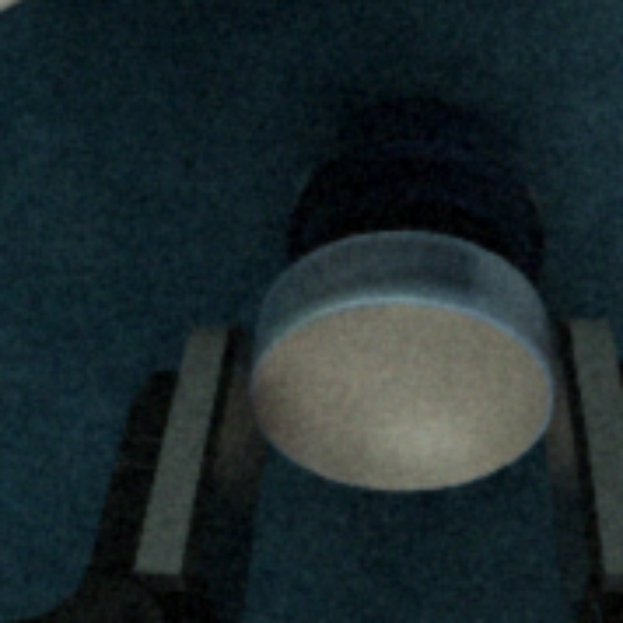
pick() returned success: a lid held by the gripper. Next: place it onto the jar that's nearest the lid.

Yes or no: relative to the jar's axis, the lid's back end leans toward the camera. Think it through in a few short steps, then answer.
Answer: Leading end at (402, 340)
10 mm back along its center line: (401, 396)
If it were straight, that would be at (400, 384)
The difference has a component of 13.0 px away from the camera
At about 6.04 px/mm, that's 13.0 / 6.04 = 2.2 mm
Its back end leans asin(2.2 / 10) = 13° that way, so its leading end points toward the camera
Answer: No
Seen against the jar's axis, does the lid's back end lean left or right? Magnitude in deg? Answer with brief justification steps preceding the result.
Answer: Leading end at (402, 340)
10 mm back along its center line: (401, 396)
If it were straight, that would be at (400, 384)
The difference has a component of 1.1 px right
At about 7.72 px/mm, that's 1.1 / 7.72 = 0.1 mm
Its back end leans asin(0.1 / 10) = 1° that way, so its leading end points left
Answer: 1° right
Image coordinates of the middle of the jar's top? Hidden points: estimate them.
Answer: (414, 295)
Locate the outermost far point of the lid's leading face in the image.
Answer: (399, 427)
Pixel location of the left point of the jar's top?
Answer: (293, 292)
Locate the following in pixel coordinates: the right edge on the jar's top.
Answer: (535, 298)
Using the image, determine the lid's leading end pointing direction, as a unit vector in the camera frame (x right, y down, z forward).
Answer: [0.06, -0.68, 0.73]
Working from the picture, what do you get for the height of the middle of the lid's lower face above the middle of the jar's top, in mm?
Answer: 11.4
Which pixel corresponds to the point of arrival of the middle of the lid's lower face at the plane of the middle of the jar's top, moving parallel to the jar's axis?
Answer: (404, 296)
